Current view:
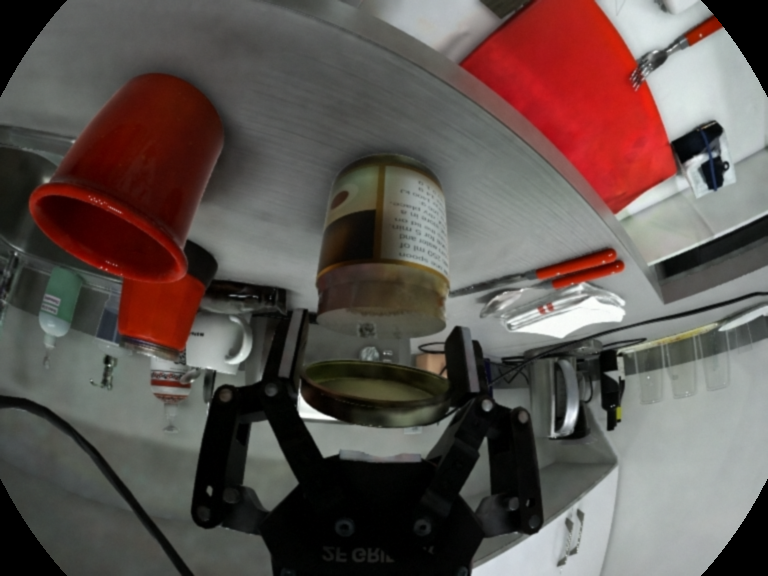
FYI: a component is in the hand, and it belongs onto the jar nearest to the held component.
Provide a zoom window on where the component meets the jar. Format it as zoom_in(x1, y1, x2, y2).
zoom_in(290, 200, 570, 480)
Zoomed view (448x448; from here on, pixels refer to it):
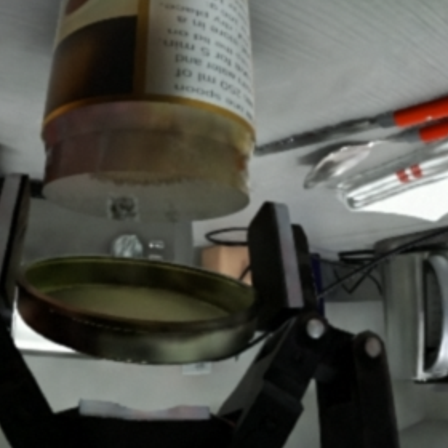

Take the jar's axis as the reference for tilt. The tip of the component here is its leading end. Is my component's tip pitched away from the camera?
No.

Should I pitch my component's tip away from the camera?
Yes.

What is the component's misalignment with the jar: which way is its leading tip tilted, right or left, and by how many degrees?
Right, 4 degrees

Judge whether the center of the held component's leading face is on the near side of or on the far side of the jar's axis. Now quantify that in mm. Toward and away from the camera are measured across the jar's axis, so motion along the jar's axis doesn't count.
Can't tell exactly from this view: probably between 9.0 mm to the near side and 1.0 mm to the far side. A closer look or another angle would help.

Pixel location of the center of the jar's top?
(145, 202)

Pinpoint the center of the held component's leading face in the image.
(140, 282)

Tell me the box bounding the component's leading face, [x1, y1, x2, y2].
[15, 254, 263, 325]

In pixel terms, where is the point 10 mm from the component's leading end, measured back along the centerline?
(136, 312)

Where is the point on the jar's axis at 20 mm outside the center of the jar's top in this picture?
(142, 263)

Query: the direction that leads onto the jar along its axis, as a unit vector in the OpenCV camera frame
[0.04, -0.93, 0.36]

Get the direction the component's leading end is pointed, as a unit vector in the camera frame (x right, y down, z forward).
[0.11, -0.99, 0.04]

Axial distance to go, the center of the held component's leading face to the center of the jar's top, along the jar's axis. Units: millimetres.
26.3 mm

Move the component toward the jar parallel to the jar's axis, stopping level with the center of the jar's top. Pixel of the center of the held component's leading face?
(144, 198)

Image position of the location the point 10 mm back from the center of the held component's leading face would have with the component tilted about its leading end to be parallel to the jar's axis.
(138, 314)

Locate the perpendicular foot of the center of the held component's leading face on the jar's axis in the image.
(141, 283)
